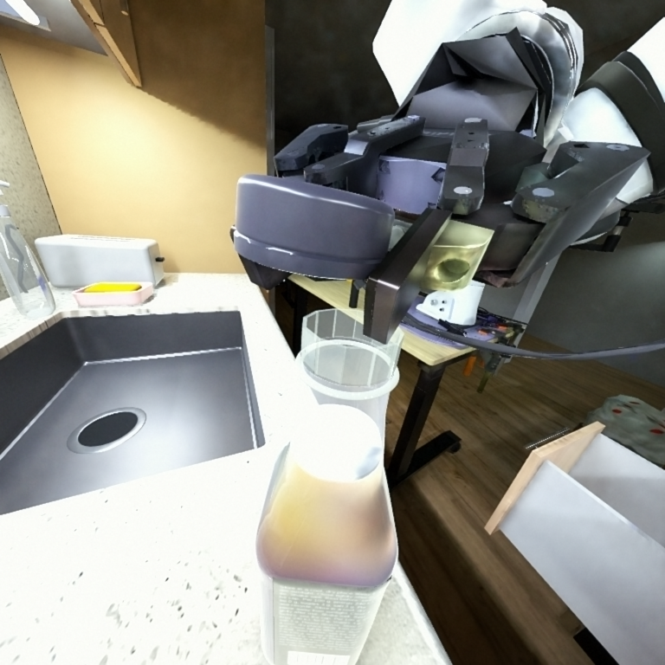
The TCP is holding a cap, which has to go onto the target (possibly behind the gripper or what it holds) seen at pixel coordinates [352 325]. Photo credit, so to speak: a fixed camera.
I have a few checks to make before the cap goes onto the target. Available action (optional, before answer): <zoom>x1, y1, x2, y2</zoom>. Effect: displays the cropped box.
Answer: <zoom>180, 90, 520, 430</zoom>
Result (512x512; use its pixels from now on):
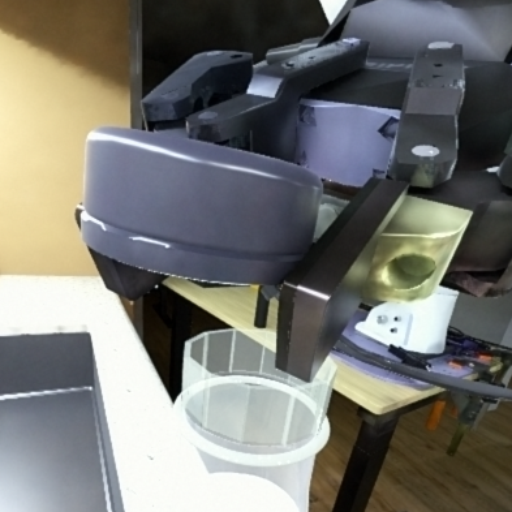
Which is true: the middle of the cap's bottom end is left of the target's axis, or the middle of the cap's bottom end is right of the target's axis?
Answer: Left
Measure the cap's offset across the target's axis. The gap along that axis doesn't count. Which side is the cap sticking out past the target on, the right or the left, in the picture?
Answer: left
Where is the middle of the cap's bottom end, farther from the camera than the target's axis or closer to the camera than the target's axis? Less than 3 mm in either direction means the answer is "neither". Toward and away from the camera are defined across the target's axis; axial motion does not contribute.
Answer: Closer
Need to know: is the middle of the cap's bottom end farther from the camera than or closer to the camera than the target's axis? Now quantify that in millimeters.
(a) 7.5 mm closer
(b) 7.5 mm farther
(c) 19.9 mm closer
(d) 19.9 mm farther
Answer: a
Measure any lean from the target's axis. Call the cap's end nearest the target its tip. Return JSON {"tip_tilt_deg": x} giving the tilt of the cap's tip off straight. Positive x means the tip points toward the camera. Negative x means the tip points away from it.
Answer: {"tip_tilt_deg": -4}
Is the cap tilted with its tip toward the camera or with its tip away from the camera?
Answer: It's tilted 4° with its tip away from the camera.
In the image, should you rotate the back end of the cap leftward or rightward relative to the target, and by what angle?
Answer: Leftward, 5°
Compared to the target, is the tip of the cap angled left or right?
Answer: Left.
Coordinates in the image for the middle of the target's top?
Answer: [258, 353]
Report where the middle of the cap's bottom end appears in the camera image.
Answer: [200, 251]
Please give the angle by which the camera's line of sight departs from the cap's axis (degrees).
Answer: 79°
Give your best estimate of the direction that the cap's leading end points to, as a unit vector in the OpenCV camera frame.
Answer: [-0.17, 0.87, 0.46]
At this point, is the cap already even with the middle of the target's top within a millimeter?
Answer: No
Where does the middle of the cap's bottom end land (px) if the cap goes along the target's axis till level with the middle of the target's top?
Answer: [193, 360]
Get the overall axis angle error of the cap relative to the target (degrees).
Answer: 6°
